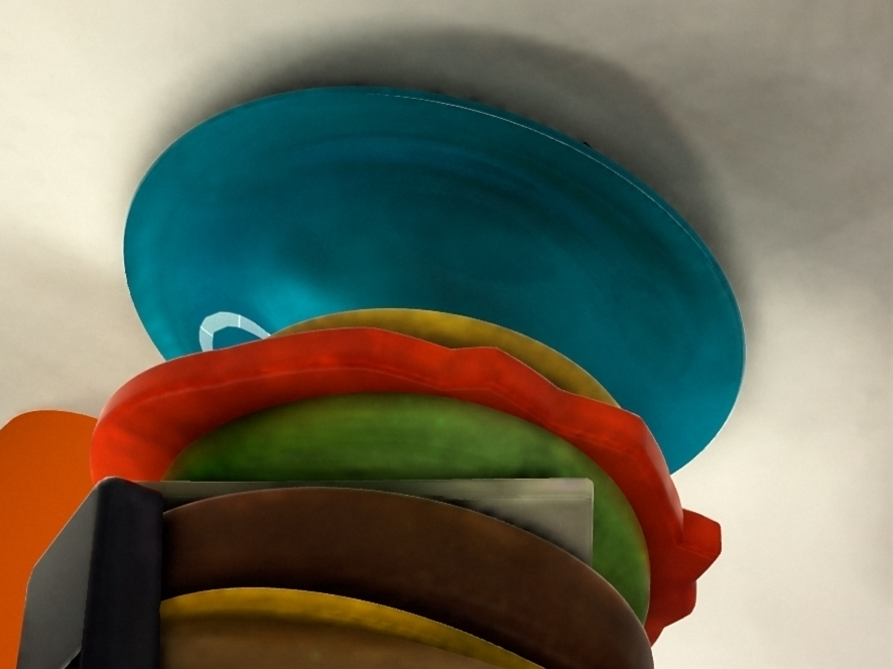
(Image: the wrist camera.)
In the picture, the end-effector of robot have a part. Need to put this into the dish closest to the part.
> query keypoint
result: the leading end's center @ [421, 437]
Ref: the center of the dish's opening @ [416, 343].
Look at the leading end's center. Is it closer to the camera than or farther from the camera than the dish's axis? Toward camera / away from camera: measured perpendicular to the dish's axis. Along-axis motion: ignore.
closer
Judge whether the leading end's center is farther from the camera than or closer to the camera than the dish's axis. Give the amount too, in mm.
5 mm closer
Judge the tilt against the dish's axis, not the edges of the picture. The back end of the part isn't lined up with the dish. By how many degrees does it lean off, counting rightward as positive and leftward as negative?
+5°
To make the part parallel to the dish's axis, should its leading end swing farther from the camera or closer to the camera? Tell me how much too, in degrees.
1° closer
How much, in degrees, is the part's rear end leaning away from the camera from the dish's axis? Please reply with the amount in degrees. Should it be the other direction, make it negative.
-1
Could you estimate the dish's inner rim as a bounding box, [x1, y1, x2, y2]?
[148, 122, 712, 501]
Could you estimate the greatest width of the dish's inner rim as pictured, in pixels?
577
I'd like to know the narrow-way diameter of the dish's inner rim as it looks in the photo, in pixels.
357
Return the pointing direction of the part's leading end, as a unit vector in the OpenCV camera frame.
[0.17, -0.73, 0.66]
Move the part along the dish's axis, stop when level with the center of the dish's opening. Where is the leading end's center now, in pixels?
[451, 331]
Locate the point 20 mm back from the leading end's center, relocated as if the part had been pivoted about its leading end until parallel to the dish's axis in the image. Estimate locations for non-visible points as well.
[387, 560]
